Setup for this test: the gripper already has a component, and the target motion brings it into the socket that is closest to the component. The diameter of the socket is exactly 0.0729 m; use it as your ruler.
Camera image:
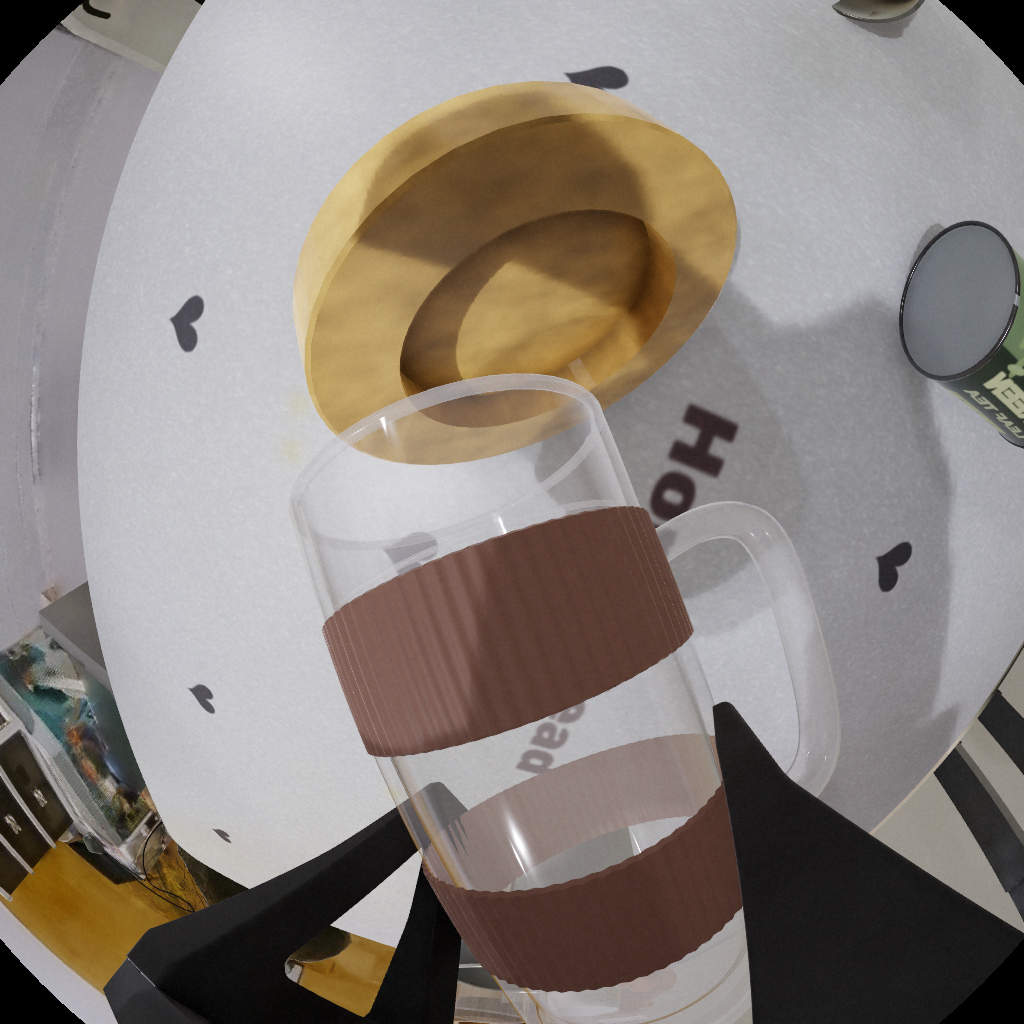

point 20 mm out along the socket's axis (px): (588, 401)
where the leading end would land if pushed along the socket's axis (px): (420, 402)
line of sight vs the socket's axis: 55.6°
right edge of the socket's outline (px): (675, 282)
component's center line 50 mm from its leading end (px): (532, 695)

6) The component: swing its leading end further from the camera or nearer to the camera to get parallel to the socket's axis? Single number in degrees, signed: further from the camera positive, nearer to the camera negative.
0.7
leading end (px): (450, 476)

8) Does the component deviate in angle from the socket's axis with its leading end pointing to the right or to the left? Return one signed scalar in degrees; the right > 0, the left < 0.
3.1

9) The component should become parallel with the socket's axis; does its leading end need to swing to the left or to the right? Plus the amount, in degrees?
left, 3.1°
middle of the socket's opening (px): (548, 337)
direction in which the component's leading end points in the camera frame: [-0.35, -0.89, 0.28]
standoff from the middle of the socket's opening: 21 mm
